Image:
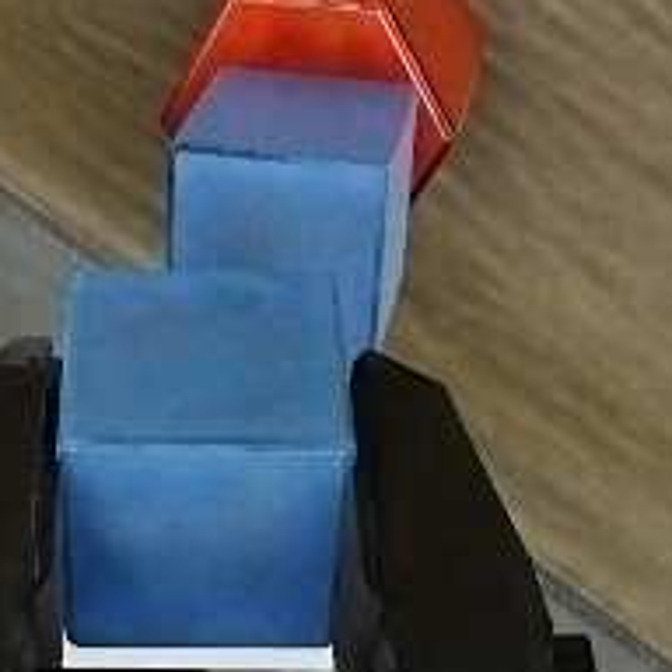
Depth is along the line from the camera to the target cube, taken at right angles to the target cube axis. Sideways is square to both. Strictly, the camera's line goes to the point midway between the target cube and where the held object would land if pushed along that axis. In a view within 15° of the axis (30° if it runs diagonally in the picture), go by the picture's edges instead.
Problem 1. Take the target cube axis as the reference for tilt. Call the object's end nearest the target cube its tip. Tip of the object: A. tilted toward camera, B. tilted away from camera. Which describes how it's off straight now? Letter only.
A
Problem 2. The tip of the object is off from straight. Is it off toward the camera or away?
toward
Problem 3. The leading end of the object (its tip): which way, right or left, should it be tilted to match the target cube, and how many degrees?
Right, 16°
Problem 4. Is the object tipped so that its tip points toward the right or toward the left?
Its tip points toward the left.
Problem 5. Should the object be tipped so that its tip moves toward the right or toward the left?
Its tip should move toward the right.
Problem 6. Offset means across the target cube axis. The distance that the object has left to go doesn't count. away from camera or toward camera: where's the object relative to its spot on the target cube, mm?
away from camera, 3 mm
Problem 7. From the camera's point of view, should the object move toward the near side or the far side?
Toward the near side.
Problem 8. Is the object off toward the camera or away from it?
away
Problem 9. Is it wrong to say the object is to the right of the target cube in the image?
Yes
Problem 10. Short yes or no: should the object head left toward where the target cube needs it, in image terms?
No
